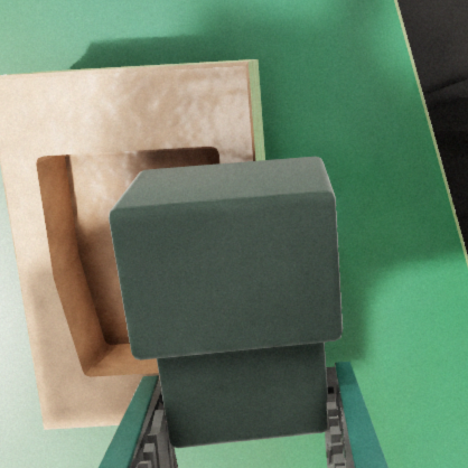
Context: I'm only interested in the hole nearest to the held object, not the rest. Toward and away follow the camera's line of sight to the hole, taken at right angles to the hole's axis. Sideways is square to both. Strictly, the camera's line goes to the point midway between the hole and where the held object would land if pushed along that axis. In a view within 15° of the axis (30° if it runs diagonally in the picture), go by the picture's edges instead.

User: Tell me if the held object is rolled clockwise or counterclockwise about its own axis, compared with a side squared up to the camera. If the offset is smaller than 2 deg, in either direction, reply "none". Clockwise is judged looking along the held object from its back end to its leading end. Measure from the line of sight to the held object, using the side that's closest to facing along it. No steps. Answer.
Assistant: counterclockwise

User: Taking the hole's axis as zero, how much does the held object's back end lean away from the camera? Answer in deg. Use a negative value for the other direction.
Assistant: 2

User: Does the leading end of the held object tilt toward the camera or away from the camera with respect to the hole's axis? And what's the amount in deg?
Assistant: 2 deg toward

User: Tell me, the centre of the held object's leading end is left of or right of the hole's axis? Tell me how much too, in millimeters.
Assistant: 25.3 mm right

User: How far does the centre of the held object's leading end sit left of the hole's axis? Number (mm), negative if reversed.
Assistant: -25.3

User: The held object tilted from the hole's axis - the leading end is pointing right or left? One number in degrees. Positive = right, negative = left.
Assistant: -5

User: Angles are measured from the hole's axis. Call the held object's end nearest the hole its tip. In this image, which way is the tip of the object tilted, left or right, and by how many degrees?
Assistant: Left, 5 degrees

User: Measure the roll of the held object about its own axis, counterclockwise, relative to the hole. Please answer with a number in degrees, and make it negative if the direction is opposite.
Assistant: 1

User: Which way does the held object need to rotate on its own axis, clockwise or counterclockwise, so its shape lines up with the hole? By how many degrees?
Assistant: 1 deg clockwise
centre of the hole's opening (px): (140, 266)
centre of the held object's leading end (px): (243, 273)
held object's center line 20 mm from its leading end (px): (239, 313)
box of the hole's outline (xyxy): [36, 146, 228, 375]
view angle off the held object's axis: 26 deg
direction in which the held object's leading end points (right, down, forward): [-0.07, -0.26, 0.96]
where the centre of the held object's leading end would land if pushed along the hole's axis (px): (245, 266)
